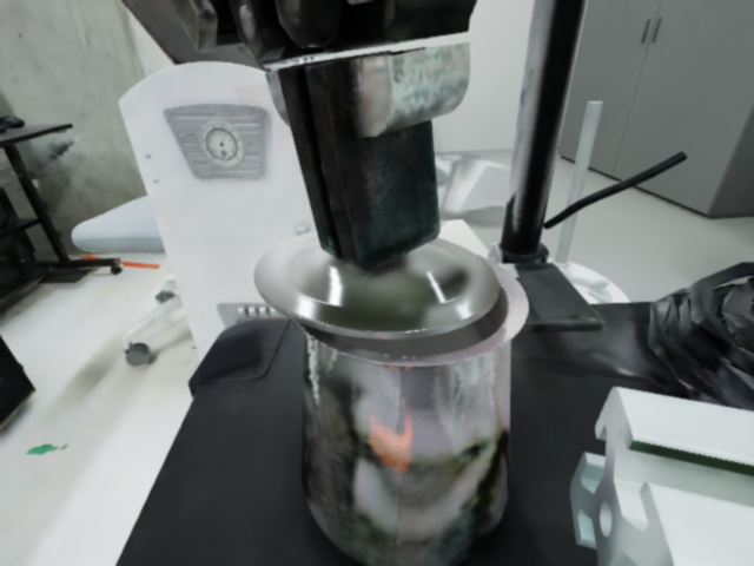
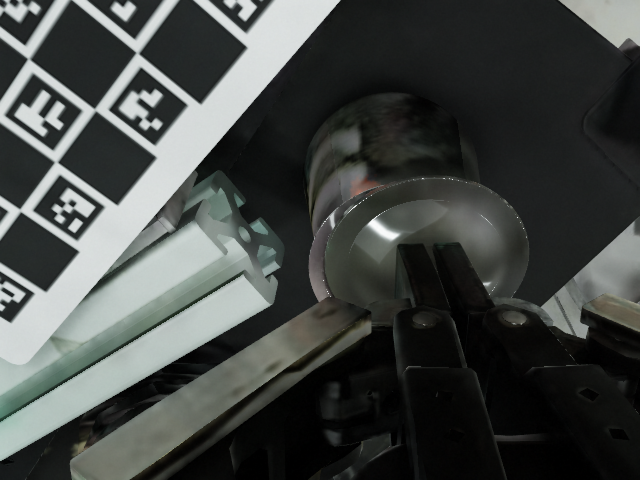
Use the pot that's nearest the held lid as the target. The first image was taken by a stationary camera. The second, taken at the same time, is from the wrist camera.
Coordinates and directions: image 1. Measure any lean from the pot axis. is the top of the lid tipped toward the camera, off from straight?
no
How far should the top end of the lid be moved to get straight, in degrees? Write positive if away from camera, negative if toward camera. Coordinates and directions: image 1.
-3°
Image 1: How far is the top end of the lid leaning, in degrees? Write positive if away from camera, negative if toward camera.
+3°
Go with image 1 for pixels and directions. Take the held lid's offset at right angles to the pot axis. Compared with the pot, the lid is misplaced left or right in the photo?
Left
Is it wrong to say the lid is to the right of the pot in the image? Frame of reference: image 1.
Yes
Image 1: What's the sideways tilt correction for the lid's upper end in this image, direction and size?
Left, 4°
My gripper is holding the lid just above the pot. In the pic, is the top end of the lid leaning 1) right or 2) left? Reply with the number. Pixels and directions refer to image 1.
1
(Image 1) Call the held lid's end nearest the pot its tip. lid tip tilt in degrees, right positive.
-4
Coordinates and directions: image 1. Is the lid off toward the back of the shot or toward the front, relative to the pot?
Toward the back
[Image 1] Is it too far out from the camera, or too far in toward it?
Too far out from the camera, 0.7 mm.
